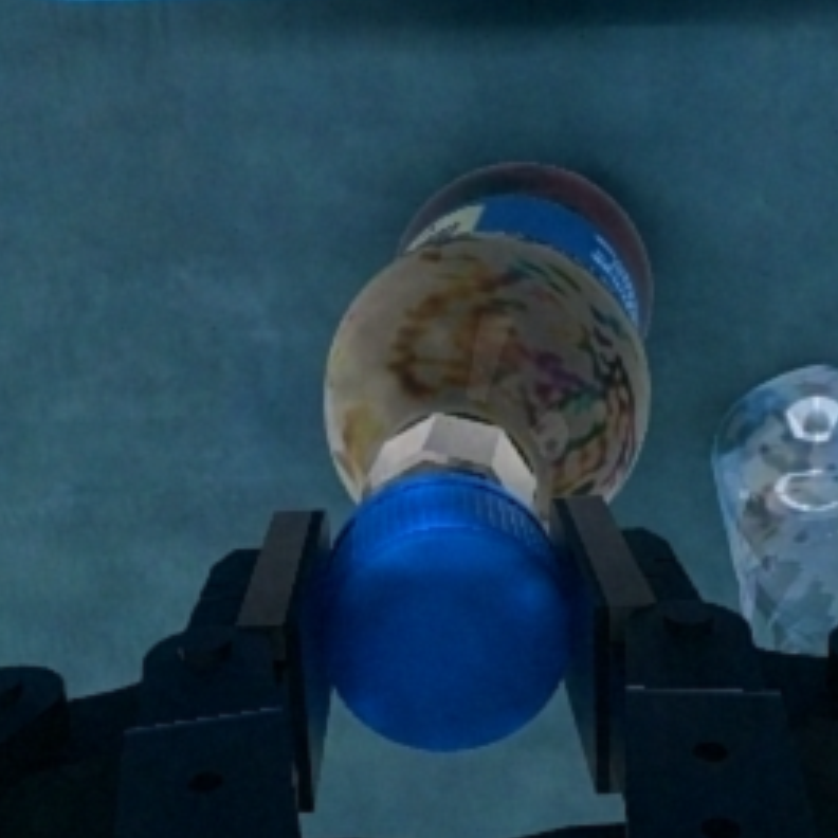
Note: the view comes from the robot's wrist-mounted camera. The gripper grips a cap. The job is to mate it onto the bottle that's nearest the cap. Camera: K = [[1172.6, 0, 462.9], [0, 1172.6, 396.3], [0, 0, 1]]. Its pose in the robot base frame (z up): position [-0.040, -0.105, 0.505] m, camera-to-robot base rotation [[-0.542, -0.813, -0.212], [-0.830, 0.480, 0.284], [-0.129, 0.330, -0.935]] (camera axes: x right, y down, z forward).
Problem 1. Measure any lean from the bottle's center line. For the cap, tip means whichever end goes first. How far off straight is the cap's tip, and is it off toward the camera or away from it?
8°, away from the camera
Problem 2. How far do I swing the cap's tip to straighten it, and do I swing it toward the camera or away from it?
8°, toward the camera
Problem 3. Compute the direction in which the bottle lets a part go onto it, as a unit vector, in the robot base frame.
[0.00, 0.00, -1.00]
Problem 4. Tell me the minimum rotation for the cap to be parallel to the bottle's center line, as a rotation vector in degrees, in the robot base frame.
[-12, 1, 0]
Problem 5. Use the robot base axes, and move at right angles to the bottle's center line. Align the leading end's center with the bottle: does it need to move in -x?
no
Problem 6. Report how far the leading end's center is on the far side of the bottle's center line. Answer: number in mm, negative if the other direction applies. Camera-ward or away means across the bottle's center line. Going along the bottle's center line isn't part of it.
1
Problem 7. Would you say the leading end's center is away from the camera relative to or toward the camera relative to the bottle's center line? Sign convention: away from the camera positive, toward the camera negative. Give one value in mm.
1
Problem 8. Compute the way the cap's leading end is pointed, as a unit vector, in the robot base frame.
[0.02, 0.21, -0.98]
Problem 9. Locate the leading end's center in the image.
(442, 583)
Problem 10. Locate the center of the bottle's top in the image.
(439, 532)
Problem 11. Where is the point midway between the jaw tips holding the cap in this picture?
(442, 590)
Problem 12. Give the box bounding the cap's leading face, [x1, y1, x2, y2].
[325, 472, 558, 689]
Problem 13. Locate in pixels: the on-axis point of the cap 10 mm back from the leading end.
(445, 615)
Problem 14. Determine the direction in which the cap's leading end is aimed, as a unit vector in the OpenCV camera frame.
[-0.06, -0.24, 0.97]
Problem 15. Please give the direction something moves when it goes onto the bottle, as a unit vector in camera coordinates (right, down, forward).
[0.13, -0.33, 0.94]
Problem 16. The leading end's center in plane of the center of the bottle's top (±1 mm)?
no
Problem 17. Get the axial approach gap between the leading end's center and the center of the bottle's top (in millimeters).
11
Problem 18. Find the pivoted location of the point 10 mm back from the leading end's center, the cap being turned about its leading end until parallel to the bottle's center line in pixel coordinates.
(430, 622)
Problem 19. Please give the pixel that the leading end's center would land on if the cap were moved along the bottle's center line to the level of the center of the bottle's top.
(454, 545)
